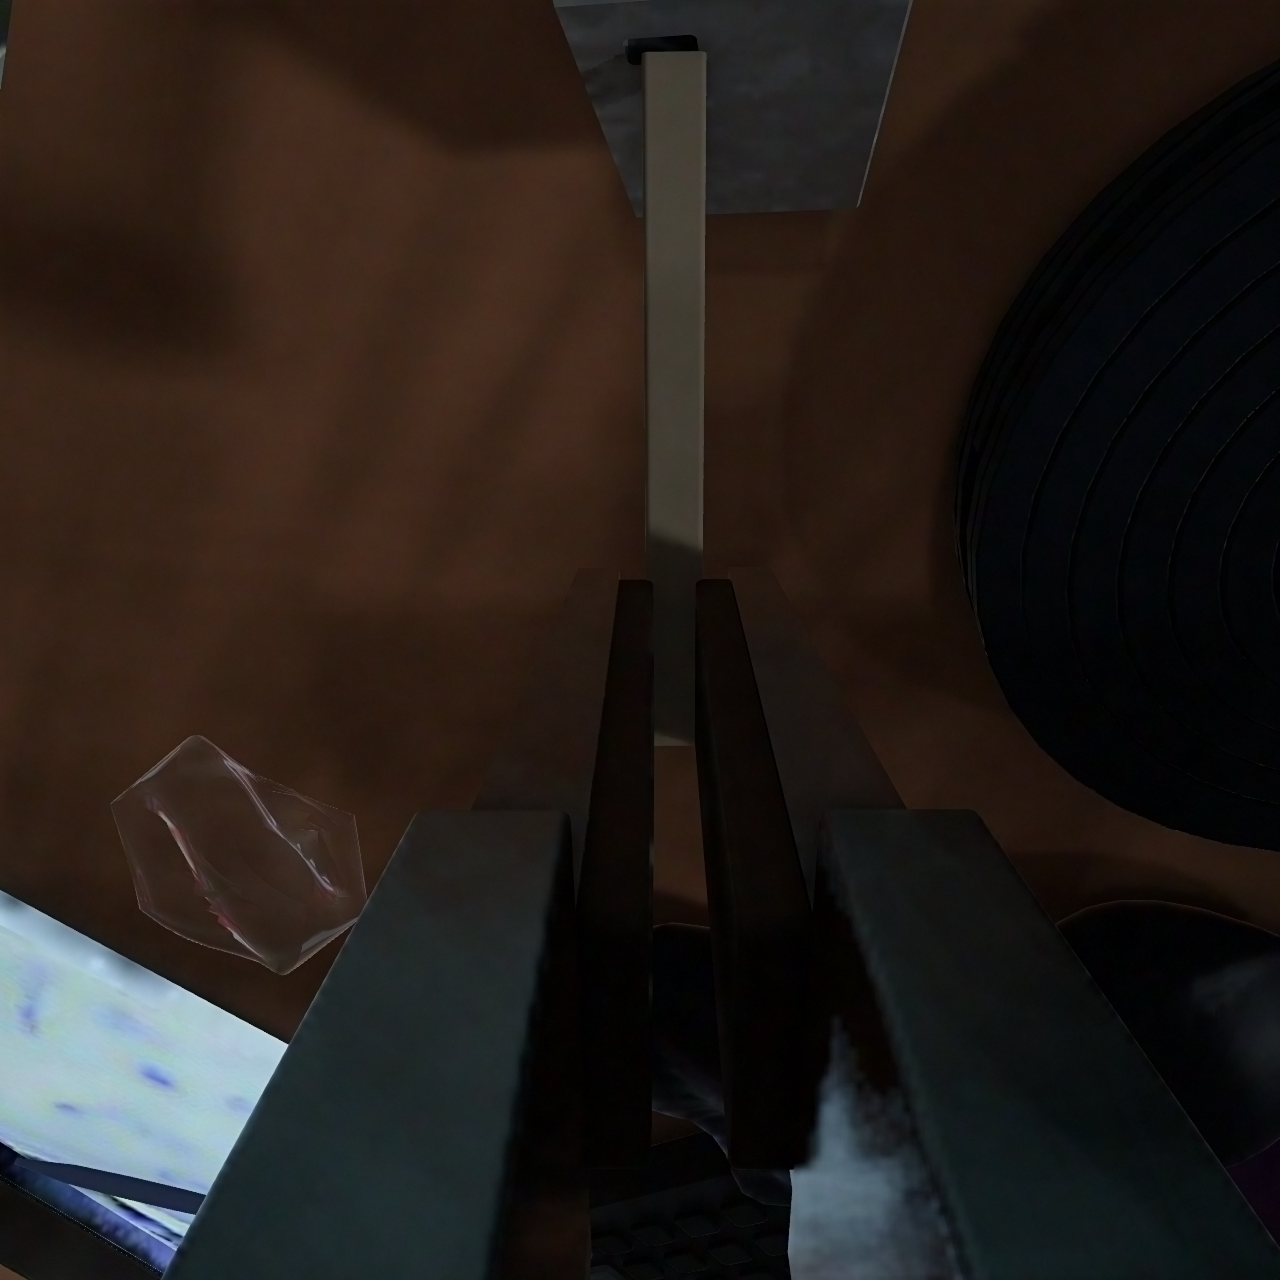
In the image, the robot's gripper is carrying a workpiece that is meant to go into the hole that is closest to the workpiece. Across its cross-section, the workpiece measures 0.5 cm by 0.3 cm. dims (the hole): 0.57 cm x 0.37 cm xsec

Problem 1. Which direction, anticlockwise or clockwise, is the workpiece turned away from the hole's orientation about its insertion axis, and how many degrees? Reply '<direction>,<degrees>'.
clockwise,8
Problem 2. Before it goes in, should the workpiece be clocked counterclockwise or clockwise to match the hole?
counterclockwise
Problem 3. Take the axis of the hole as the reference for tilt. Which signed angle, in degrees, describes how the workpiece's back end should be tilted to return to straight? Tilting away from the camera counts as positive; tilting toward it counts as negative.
-8°
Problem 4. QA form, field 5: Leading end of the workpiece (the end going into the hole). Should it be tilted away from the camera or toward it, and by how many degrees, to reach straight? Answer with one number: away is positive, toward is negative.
8°
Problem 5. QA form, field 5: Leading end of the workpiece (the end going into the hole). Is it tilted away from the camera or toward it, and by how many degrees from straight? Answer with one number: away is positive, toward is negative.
-8°
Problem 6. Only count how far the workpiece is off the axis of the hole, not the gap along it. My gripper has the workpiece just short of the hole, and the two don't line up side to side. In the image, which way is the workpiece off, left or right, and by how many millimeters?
Right, 1 mm
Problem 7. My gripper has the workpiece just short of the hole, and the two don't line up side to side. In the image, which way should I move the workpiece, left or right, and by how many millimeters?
Left, 1 mm
